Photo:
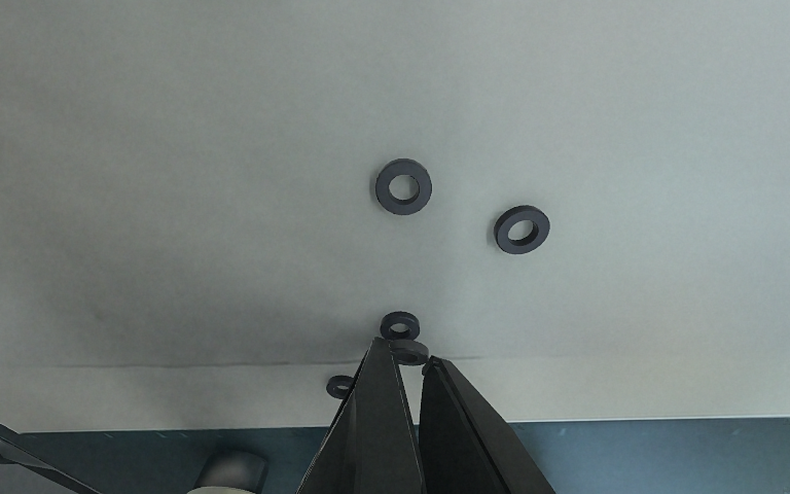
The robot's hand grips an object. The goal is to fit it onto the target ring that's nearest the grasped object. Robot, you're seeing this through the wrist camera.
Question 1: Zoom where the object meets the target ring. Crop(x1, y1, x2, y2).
crop(340, 290, 450, 400)
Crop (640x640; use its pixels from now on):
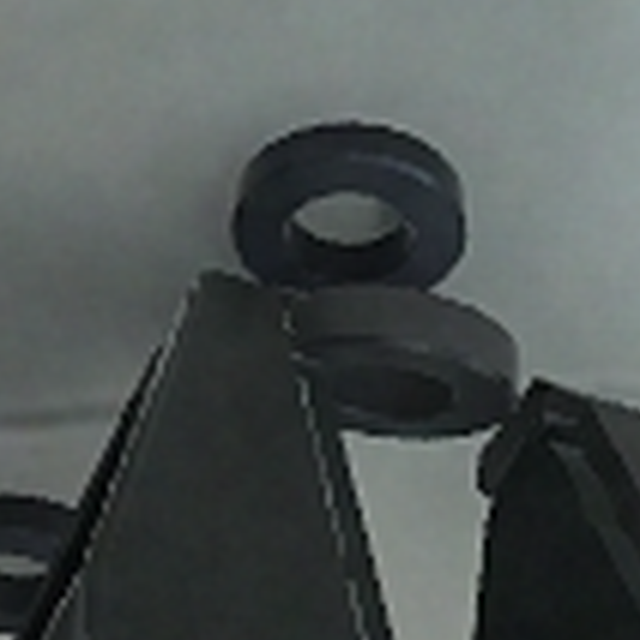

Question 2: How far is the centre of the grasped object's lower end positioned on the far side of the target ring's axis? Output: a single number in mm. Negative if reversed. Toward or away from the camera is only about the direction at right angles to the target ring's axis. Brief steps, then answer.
Leading end at [393, 337], target ring at [349, 240]
Gap along the axis ≈ 4.6 mm
Pushed straight on, it lands at [391, 240]
Its miss has a component of 0.5 px towards the camera
Scale that way ≈ 16.82 px/mm
Offset = 0.5 / 16.82 = 0.0 mm
So: 0.0

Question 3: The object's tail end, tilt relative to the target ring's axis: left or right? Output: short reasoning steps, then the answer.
Leading end at [393, 337]
10 mm back along its center line: [367, 632]
If it were straight, that would be at [399, 601]
The difference has a component of 31.9 px left
At about 30.69 px/mm, that's 31.9 / 30.69 = 1.0 mm
Its tail end leans asin(1.0 / 10) = 6° that way, so its leading end points right
So: Left

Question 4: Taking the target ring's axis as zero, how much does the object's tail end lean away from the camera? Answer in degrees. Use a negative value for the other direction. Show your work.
If it were straight, the object would be seen about 53° from end-on
It's seen about 68° from end-on
Its tail end leans 68 - 53 = 15° away from the camera, so its leading end points towards the camera
So: +15

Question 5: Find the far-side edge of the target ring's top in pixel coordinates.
[350, 317]

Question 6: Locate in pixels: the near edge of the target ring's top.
[348, 157]

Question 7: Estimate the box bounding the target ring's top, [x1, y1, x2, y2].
[232, 157, 468, 317]

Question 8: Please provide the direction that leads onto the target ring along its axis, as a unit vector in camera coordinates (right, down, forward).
[0.02, -0.53, 0.85]

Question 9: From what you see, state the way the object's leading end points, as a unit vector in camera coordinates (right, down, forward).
[0.12, -0.73, 0.67]

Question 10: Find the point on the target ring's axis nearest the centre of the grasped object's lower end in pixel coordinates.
[348, 338]
